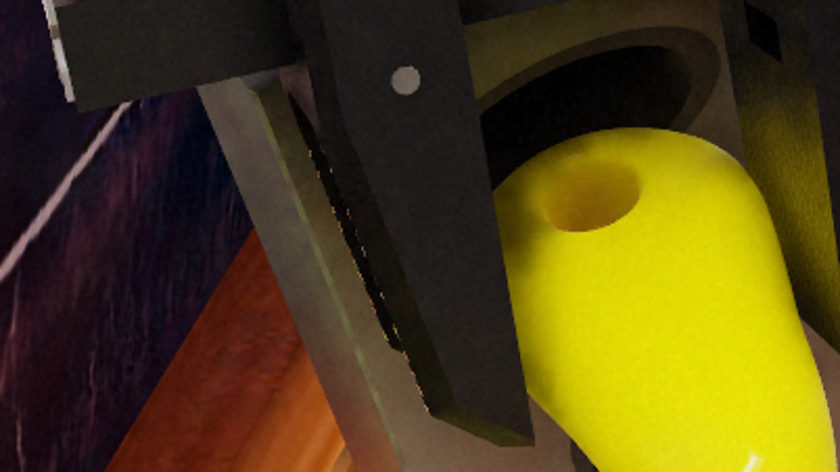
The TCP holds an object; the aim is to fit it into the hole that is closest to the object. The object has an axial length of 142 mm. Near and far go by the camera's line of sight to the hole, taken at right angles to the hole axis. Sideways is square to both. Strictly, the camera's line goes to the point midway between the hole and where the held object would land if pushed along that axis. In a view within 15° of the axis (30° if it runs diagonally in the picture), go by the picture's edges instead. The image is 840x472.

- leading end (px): (562, 159)
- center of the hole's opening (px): (557, 138)
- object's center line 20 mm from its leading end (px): (635, 291)
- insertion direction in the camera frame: [-0.43, -0.44, 0.79]
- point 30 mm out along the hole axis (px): (694, 284)
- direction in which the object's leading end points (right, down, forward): [-0.35, -0.63, 0.70]
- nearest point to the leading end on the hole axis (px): (563, 145)
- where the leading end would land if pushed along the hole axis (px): (556, 152)
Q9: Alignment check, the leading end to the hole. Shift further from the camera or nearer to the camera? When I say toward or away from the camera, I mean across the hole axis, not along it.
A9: nearer
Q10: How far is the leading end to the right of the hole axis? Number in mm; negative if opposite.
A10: -1.1
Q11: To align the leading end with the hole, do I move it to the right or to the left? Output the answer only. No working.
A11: right
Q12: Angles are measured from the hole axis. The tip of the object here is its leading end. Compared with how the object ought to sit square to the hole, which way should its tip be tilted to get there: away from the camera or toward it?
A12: Away from the camera
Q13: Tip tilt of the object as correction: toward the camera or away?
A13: As correction, the tip should be tilted 7° away from the camera.
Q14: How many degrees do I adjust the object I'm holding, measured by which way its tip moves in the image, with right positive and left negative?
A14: -11°
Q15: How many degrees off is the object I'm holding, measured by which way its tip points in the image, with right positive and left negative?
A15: 11°
